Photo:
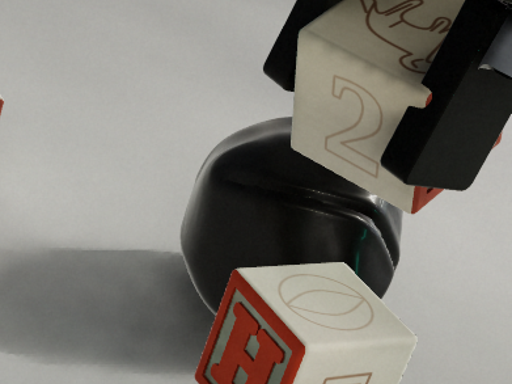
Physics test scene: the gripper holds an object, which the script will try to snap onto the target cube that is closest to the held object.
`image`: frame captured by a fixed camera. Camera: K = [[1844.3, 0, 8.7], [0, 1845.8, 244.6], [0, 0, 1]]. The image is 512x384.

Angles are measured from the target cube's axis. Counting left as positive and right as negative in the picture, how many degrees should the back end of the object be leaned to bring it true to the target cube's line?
-11°

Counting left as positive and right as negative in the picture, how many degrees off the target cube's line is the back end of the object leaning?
11°

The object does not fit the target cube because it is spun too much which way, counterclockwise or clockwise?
counterclockwise

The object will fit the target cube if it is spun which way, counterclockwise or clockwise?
clockwise

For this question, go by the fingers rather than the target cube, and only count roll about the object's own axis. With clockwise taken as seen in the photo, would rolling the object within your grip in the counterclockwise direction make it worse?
Yes

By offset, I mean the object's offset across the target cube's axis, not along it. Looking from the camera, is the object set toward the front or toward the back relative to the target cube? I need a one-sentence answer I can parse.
It is set toward the front.

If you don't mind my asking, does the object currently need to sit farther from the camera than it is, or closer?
farther

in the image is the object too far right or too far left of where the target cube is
too far right

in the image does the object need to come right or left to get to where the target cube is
left

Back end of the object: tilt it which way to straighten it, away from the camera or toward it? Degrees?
Away from the camera, 18°

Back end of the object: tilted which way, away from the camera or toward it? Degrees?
Toward the camera, 18°
